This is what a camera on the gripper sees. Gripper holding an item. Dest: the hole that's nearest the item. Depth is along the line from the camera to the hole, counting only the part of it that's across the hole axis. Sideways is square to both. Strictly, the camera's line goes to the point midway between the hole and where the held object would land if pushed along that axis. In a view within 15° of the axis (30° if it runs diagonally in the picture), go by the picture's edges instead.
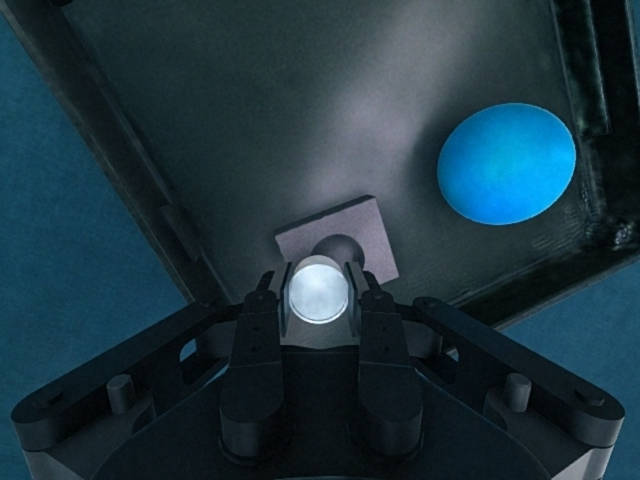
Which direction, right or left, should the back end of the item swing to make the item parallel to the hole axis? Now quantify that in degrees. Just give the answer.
right, 5.8°

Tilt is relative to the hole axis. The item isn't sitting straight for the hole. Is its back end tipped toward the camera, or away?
Toward

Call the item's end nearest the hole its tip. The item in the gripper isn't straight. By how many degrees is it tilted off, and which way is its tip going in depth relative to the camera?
6.5°, tip away from the camera

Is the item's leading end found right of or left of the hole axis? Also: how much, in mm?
left, 14.6 mm

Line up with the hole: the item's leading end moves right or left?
right
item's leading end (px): (318, 279)
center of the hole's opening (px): (337, 262)
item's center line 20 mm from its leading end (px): (318, 291)
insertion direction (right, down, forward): [-0.16, -0.22, 0.96]
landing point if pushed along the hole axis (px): (314, 271)
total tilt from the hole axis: 8.6°
